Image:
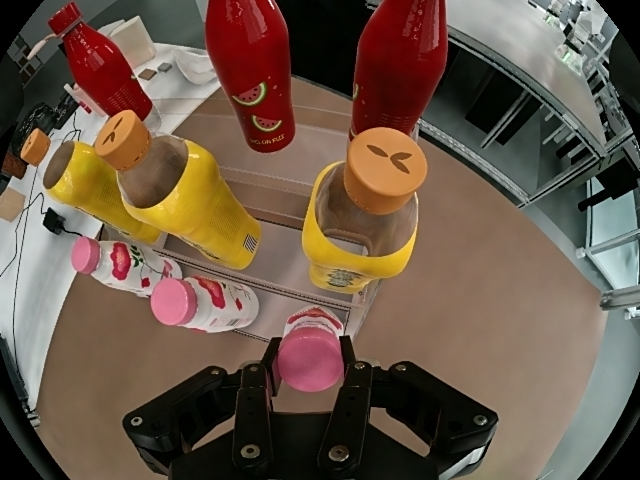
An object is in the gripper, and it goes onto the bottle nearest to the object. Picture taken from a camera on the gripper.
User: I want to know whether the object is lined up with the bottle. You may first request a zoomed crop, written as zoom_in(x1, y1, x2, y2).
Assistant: zoom_in(270, 300, 380, 410)
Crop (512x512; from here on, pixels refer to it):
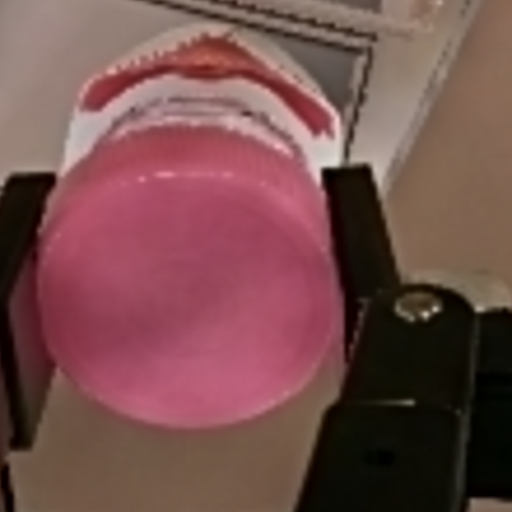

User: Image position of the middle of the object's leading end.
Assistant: [189, 264]

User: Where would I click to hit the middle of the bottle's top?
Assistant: [192, 229]

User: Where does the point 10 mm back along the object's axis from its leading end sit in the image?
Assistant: [185, 300]

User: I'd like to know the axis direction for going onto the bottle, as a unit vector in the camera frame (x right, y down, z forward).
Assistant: [0.00, 0.26, 0.97]

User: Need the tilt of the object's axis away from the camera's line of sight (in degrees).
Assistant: 27

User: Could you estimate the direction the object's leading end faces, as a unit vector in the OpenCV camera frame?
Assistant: [0.01, -0.01, 1.00]

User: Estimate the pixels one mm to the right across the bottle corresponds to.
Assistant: 6.5

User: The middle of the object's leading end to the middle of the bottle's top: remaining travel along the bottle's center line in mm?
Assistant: Hard to tell when looking along the axis: about 10 to 30 mm. A look from the side would help.

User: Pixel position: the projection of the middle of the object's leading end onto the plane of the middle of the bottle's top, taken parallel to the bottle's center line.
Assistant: [195, 231]

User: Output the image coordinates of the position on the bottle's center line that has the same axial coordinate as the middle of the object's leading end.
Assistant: [186, 261]

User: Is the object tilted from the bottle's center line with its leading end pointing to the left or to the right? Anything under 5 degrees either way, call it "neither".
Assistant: neither

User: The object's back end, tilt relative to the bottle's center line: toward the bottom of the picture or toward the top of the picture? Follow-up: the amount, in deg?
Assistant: 16 degrees down
